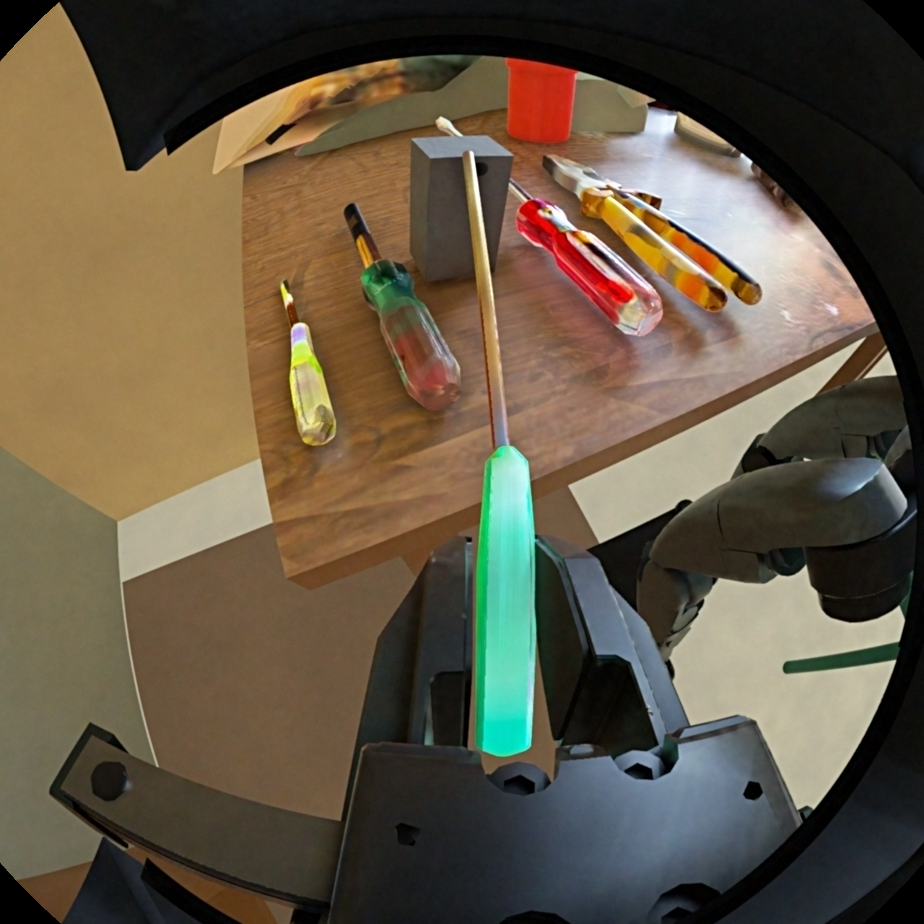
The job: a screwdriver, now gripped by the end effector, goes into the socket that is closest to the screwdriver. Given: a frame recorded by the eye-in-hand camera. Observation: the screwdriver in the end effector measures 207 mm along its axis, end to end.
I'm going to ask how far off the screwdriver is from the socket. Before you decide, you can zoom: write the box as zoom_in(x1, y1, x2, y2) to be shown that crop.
zoom_in(410, 110, 510, 210)
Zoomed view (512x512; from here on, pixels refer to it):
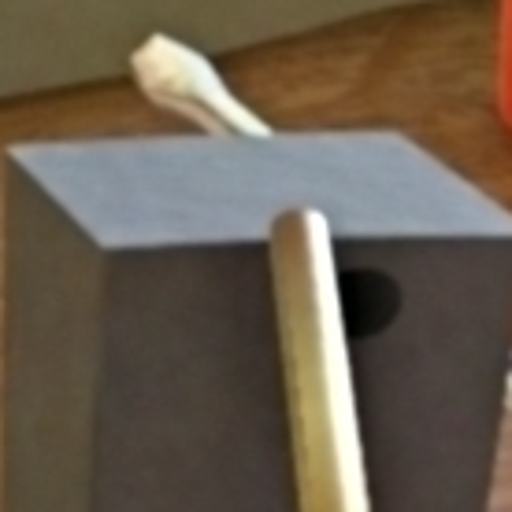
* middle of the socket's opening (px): [359, 303]
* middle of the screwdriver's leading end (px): [297, 227]
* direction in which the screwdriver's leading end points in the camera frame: [-0.01, -0.96, 0.26]
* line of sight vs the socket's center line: 31°
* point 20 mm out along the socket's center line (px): [454, 391]
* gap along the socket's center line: 3.1 mm
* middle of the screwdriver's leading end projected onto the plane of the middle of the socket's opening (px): [283, 215]
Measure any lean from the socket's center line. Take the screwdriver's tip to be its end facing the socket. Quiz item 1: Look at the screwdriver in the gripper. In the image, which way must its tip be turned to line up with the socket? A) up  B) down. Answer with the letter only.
B
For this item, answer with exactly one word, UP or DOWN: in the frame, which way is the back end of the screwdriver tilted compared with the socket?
DOWN
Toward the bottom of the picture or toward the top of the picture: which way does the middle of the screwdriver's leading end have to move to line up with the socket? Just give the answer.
down
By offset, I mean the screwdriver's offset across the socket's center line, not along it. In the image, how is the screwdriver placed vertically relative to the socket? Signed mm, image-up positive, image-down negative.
+9.4 mm
